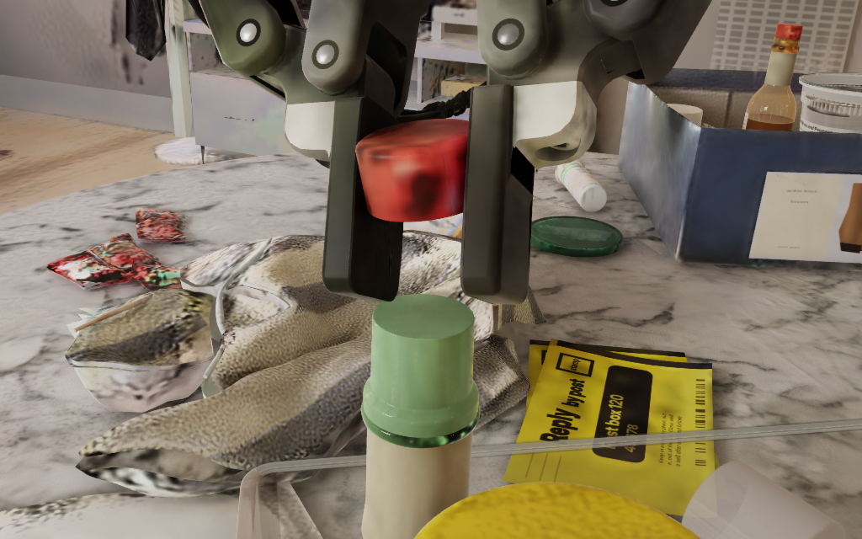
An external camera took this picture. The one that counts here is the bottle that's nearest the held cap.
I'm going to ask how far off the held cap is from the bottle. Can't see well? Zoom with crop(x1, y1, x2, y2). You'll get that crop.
crop(250, 50, 600, 400)
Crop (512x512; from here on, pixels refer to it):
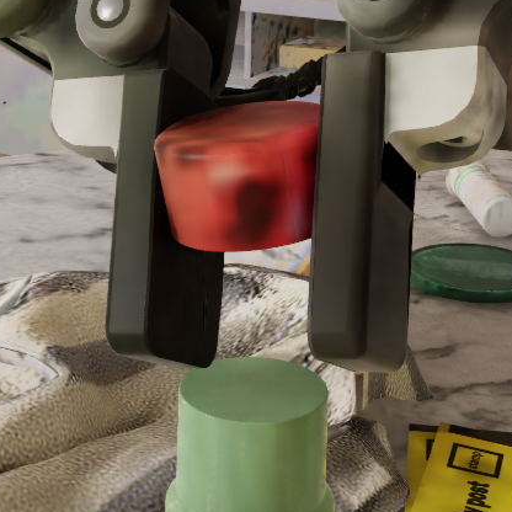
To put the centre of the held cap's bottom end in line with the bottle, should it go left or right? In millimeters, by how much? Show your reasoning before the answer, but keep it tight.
Bottom at (261, 219), bottle at (253, 387)
Gap along the axis ≈ 26.8 mm
Pushed straight on, it lands at (255, 400)
Its miss has a component of 2.4 px right
Scale that way ≈ 7.0 px/mm
Offset = 2.4 / 7.0 = 0.3 mm
Answer: 0.3 mm left
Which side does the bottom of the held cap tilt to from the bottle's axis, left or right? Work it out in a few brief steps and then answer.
Bottom at (261, 219)
10 mm back along its center line: (251, 146)
If it were straight, that would be at (263, 145)
The difference has a component of 12.5 px left
At about 7.77 px/mm, that's 12.5 / 7.77 = 1.6 mm
Its back end leans asin(1.6 / 10) = 9° that way, so its bottom points right
Answer: Right
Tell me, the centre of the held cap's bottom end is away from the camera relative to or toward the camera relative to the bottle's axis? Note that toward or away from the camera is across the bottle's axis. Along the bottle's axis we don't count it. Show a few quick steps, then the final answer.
Bottom at (261, 219), bottle at (253, 387)
Gap along the axis ≈ 26.8 mm
Pushed straight on, it lands at (255, 400)
Its miss has a component of 12.8 px toward the camera
Scale that way ≈ 3.18 px/mm
Offset = 12.8 / 3.18 = 4.0 mm
Answer: Toward
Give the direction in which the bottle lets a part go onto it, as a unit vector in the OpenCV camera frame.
[-0.03, 0.92, 0.40]
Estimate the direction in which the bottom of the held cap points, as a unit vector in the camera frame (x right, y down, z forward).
[0.13, 0.91, 0.40]
